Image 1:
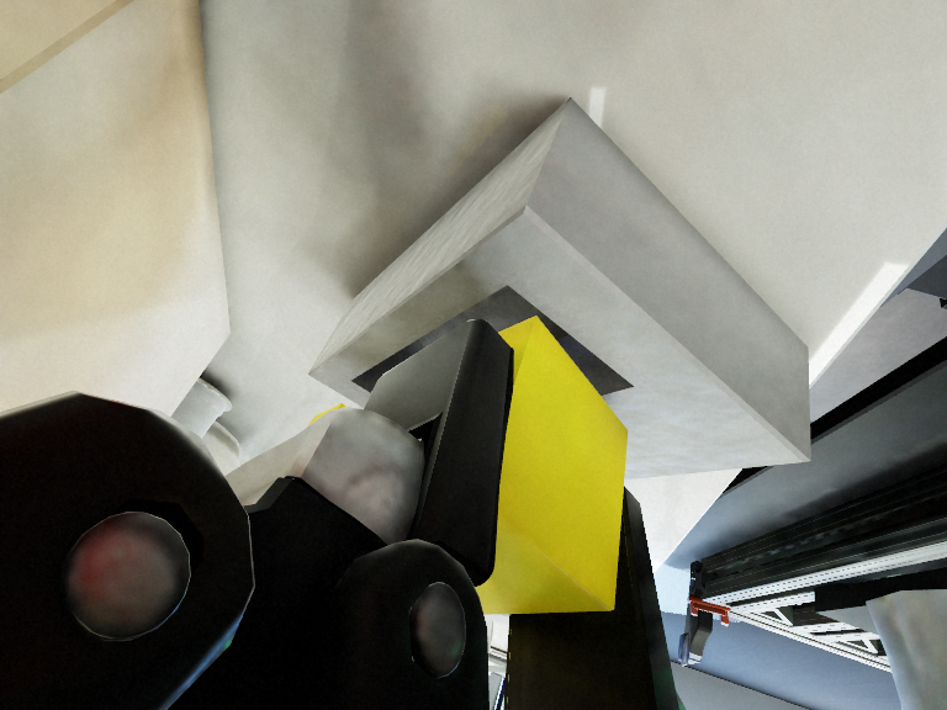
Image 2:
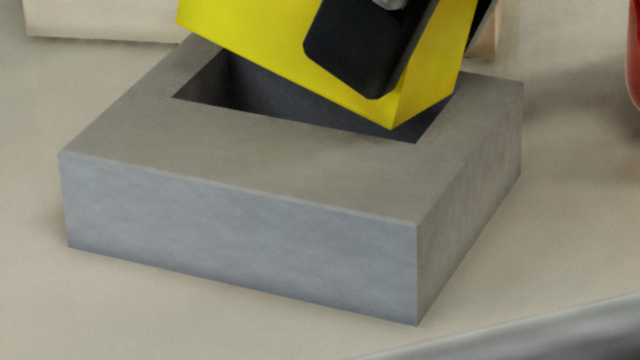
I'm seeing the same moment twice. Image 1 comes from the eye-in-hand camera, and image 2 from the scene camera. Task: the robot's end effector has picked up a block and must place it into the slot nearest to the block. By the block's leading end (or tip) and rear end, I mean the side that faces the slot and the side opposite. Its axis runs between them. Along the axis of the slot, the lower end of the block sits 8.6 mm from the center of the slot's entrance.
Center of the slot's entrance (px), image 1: [467, 383]
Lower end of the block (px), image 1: [453, 419]
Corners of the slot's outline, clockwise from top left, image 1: [350, 380], [507, 284], [634, 386], [444, 438]
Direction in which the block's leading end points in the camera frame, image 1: [0.27, -0.66, 0.70]
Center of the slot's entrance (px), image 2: [315, 92]
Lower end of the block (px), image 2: [313, 59]
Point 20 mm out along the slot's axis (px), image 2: [313, 15]
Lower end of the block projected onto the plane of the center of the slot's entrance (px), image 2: [314, 92]
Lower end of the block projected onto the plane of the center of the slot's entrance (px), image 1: [467, 384]
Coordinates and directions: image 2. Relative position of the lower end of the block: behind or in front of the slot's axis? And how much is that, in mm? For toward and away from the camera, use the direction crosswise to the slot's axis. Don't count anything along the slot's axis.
0.1 mm in front
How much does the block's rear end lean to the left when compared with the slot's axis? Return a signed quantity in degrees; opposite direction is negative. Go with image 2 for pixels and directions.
-14
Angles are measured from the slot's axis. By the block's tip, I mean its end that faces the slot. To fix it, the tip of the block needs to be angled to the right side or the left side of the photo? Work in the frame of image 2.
It needs to be angled to the right side.
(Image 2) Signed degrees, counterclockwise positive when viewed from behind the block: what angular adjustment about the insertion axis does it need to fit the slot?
+9
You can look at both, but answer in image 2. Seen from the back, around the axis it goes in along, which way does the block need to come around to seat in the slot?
Counterclockwise
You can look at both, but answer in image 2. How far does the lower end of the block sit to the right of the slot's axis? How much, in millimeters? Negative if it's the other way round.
-0.4
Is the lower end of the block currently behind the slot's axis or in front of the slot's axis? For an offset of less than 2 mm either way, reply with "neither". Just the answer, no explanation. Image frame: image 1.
neither
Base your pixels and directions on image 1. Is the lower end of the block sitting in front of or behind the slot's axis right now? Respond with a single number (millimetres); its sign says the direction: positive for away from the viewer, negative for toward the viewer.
0.4
